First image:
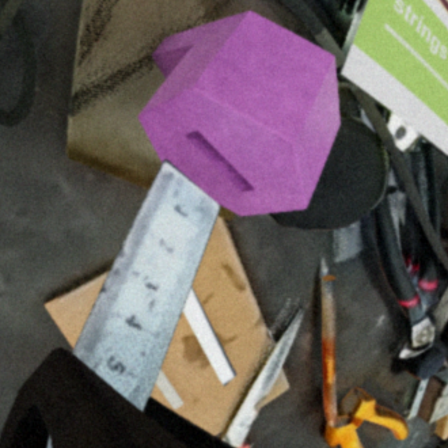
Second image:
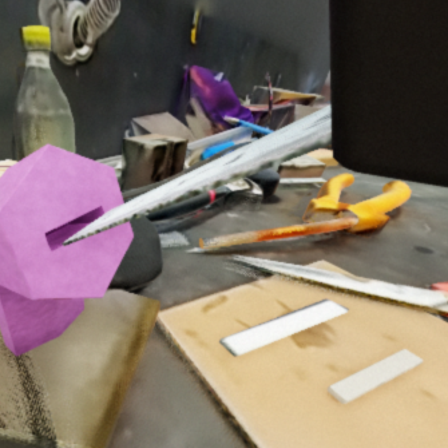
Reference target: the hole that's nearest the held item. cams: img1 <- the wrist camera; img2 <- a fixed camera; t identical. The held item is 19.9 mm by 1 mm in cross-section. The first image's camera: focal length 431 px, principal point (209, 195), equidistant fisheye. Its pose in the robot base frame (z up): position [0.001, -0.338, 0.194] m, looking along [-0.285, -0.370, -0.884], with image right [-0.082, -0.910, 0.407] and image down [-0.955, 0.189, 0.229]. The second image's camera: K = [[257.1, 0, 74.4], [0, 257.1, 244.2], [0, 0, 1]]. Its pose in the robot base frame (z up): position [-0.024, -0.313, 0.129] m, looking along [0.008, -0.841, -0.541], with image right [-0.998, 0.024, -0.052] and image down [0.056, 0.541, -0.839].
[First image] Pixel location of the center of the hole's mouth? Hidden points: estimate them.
(220, 162)
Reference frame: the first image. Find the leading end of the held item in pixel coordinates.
(194, 181)
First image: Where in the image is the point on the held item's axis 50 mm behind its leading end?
(116, 363)
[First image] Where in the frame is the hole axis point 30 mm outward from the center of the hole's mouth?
(168, 253)
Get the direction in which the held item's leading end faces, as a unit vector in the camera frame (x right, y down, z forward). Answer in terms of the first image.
[0.29, -0.74, 0.60]
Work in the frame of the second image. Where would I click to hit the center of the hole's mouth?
(78, 227)
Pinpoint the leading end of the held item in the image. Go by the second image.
(87, 227)
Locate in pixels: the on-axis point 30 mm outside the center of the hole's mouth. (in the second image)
(154, 222)
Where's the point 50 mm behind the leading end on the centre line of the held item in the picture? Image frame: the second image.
(320, 125)
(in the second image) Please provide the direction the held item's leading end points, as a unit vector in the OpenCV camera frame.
[-0.50, 0.18, 0.85]
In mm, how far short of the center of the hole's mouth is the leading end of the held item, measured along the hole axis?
10.9 mm
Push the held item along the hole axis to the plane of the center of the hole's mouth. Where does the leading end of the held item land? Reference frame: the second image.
(65, 228)
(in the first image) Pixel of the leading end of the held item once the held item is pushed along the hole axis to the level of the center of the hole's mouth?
(212, 150)
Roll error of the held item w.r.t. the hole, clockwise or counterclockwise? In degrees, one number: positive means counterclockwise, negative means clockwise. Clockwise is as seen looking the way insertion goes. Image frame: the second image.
6
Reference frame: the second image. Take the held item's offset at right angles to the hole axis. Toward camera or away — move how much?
4.8 mm away from the camera.
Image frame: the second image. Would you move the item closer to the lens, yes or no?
No
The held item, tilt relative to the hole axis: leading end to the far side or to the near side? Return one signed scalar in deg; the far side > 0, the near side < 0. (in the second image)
4
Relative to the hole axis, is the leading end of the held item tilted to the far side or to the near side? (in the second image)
far side
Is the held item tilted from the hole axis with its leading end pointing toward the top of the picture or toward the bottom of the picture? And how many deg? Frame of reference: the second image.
down, 12°
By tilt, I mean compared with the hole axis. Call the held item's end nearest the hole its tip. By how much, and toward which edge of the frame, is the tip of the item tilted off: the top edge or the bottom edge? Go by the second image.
12° toward the bottom edge
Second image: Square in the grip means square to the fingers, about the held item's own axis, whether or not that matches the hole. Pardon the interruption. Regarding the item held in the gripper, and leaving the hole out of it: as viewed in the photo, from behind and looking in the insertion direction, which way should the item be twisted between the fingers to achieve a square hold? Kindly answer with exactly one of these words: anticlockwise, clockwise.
clockwise
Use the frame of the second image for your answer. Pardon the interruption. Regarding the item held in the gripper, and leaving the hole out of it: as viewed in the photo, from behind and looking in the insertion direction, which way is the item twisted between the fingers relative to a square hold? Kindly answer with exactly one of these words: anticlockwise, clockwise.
anticlockwise
